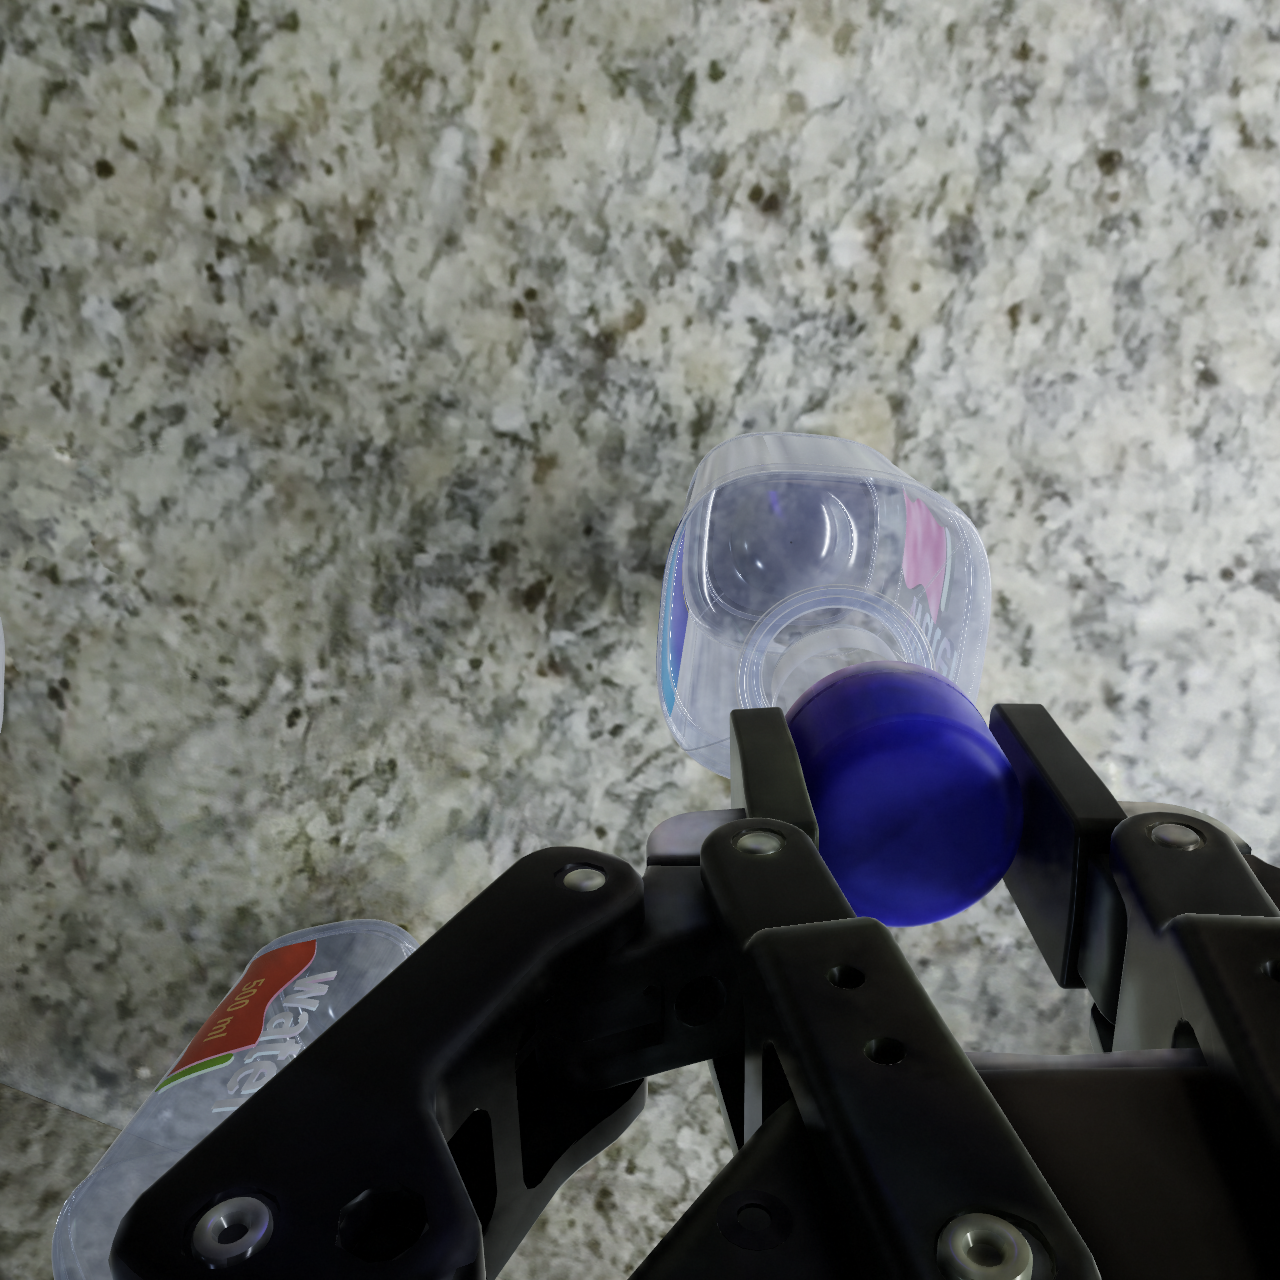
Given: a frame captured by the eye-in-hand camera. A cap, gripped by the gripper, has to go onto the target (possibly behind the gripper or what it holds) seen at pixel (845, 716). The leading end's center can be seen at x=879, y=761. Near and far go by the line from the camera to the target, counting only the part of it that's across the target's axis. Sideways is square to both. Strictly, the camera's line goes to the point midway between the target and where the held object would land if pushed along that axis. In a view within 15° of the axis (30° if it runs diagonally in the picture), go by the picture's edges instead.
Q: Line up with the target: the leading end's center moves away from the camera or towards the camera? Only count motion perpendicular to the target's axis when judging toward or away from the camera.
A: towards
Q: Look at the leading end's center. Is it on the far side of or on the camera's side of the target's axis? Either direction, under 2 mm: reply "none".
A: far side
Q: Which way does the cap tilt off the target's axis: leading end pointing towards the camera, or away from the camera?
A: towards
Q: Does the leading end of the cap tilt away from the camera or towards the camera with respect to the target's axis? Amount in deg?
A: towards, 6°
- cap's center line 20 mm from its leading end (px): x=906, y=827
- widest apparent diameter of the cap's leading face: 219 px
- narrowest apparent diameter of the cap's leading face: 195 px
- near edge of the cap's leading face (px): x=845, y=666
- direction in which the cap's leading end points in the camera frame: [0.01, -0.32, 0.95]
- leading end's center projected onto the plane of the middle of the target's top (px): x=867, y=732
